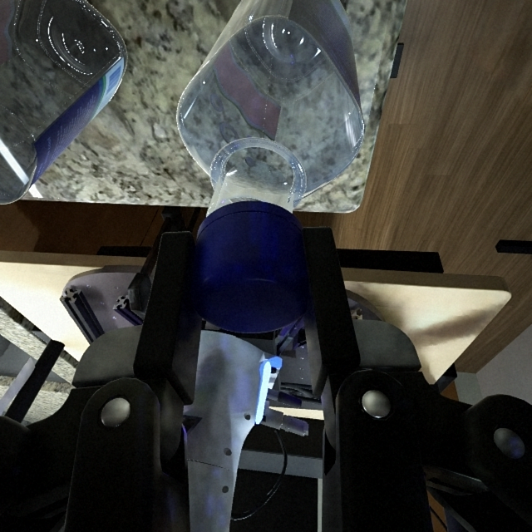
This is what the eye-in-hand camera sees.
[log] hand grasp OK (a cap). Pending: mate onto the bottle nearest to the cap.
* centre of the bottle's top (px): (248, 226)
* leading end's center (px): (251, 242)
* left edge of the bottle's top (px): (205, 216)
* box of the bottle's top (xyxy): [206, 191, 290, 254]
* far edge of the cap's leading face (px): (244, 274)
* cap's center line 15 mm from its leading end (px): (252, 285)
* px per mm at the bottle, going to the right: 3.4
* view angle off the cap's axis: 47°
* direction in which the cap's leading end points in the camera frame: [-0.03, -0.77, 0.63]
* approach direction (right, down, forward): [0.12, -0.77, 0.62]
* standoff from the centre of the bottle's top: 6.2 mm
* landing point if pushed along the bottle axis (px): (254, 227)
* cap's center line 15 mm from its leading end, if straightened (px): (243, 284)
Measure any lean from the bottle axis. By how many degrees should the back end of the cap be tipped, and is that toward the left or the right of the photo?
9°, toward the left.
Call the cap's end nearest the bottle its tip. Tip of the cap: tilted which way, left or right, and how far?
9° to the left
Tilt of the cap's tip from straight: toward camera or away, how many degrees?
Away, 2°
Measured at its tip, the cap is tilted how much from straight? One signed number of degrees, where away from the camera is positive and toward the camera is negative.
+2°
